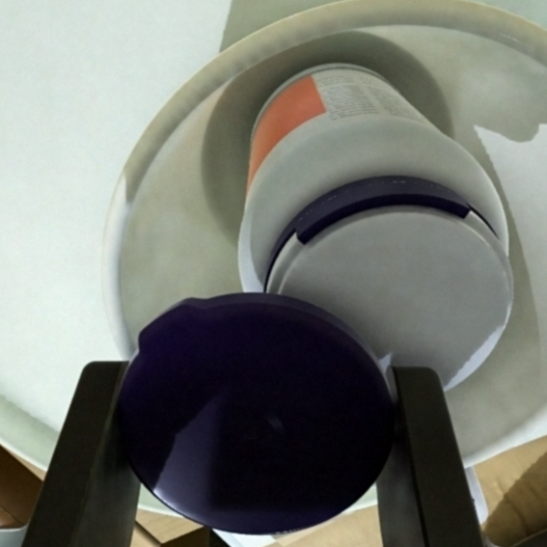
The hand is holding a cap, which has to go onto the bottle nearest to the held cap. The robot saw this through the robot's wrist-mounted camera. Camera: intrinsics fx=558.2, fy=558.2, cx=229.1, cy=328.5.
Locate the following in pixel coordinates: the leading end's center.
(251, 412)
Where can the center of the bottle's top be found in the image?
(389, 321)
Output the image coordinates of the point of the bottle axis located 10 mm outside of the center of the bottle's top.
(401, 358)
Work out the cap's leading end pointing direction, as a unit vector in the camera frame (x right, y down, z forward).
[0.08, -0.43, 0.90]
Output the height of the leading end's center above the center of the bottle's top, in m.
0.013
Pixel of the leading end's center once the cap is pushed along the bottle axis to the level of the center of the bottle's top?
(253, 359)
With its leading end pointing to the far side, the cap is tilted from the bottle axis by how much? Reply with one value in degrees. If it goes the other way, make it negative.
6.8
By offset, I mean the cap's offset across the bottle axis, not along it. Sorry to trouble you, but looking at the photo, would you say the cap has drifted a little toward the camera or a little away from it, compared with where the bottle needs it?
away
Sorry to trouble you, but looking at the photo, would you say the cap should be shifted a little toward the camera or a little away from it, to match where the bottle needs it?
toward
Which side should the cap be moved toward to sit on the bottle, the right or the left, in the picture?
right
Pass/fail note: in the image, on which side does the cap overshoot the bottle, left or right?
Left
